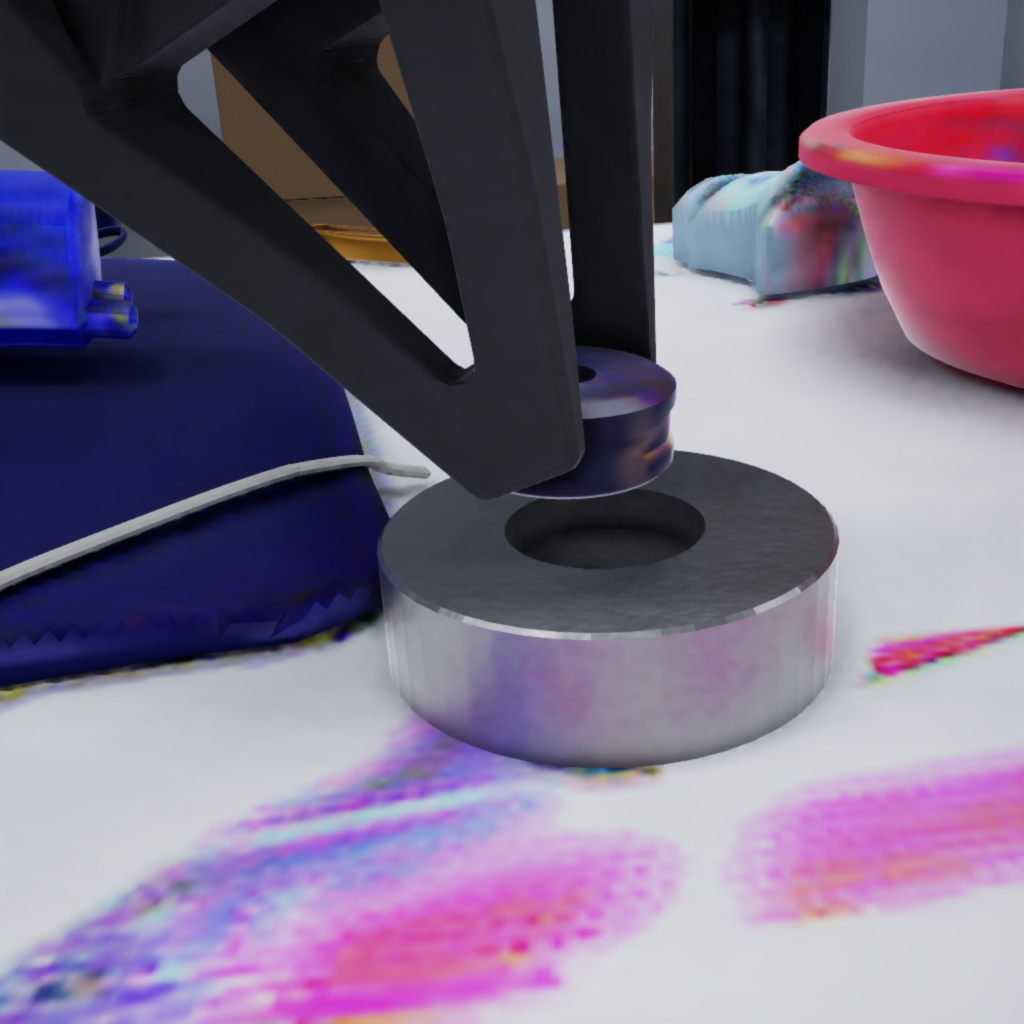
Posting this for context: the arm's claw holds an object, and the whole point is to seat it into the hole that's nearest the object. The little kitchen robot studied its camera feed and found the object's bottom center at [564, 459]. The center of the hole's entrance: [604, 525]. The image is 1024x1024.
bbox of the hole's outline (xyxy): [504, 487, 705, 569]
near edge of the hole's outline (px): [607, 568]
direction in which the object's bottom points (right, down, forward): [0.01, 0.91, 0.41]
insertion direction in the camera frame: [0.06, 0.92, 0.39]
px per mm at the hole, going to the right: 7.1
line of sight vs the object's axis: 68°

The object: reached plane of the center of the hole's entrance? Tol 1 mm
no
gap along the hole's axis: 0.0147 m
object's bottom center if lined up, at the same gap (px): [601, 426]
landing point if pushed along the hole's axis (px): [568, 562]

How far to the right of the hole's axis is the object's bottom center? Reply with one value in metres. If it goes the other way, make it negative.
-0.0050

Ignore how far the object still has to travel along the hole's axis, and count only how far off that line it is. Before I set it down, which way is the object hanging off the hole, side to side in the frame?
Left

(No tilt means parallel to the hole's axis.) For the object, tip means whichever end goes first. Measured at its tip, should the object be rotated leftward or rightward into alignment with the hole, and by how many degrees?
Rightward, 2°

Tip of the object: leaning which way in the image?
Left

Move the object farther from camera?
Yes

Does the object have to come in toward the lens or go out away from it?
out

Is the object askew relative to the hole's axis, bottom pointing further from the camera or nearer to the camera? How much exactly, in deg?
1° further
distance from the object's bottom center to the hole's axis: 0.0130 m
